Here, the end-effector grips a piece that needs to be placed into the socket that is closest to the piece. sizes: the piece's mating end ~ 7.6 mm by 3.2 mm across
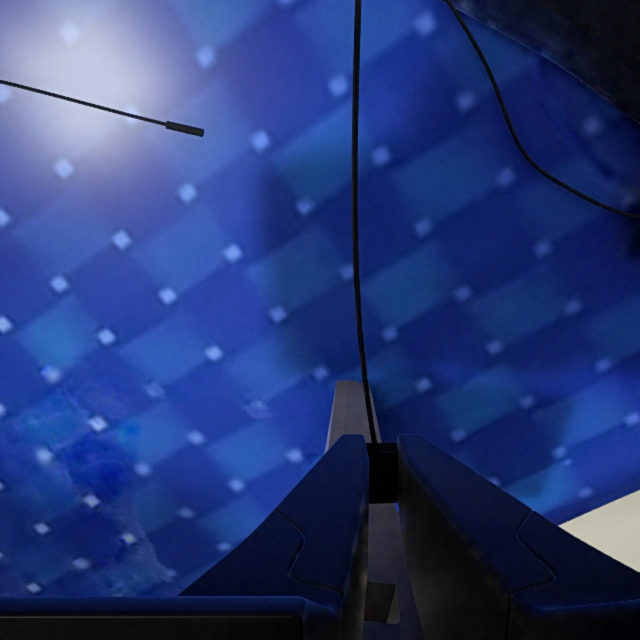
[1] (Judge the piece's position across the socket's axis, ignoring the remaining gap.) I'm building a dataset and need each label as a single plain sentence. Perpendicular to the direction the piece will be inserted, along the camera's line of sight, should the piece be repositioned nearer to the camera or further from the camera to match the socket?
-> It should be repositioned nearer to the camera.

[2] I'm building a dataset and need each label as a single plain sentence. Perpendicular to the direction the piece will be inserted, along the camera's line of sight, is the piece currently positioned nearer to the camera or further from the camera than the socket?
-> It is positioned further from the camera.

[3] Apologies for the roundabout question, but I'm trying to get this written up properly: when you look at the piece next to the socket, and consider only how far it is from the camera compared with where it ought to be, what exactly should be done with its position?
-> Move it closer to the camera

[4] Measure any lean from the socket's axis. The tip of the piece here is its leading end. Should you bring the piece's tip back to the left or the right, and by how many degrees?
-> The left, 10°

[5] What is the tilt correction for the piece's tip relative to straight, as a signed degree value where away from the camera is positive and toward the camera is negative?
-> +3°
